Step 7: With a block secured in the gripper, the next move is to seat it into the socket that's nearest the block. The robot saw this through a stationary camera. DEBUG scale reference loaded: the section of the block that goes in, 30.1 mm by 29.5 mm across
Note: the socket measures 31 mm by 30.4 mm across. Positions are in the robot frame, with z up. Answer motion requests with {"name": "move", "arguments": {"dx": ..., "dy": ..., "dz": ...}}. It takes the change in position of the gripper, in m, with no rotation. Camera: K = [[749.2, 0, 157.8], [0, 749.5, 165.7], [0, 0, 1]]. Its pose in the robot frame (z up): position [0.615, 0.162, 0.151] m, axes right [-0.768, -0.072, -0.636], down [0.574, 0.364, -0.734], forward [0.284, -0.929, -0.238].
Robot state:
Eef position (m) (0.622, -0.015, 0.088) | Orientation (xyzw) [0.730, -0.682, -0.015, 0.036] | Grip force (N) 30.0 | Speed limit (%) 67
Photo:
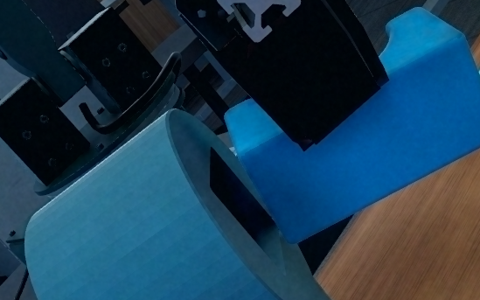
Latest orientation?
[0.730, -0.682, -0.015, 0.036]
